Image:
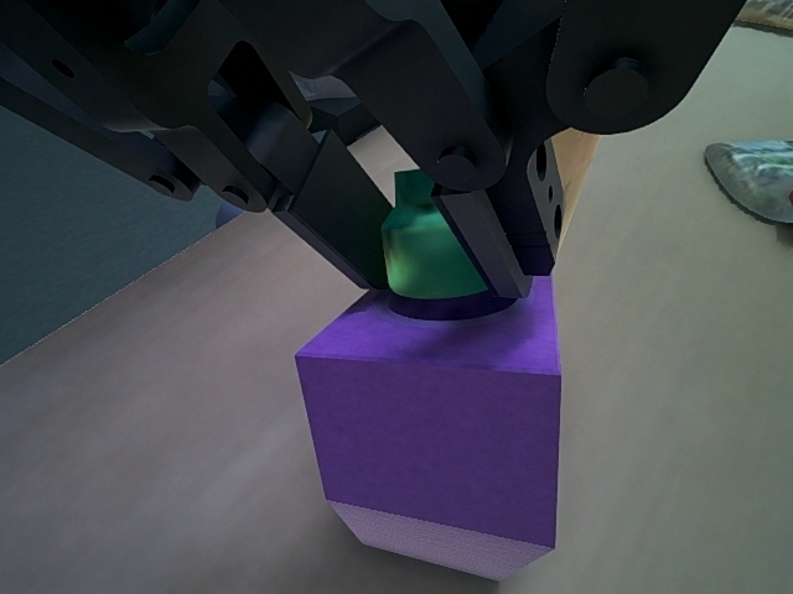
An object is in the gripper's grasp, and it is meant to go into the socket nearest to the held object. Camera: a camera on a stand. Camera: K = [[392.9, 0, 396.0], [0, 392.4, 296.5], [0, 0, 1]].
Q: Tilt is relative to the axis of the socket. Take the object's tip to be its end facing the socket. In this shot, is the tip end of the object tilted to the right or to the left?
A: It's tilted to the right.
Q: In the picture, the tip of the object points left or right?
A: right
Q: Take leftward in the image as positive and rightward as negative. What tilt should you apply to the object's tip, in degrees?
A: 3.3°
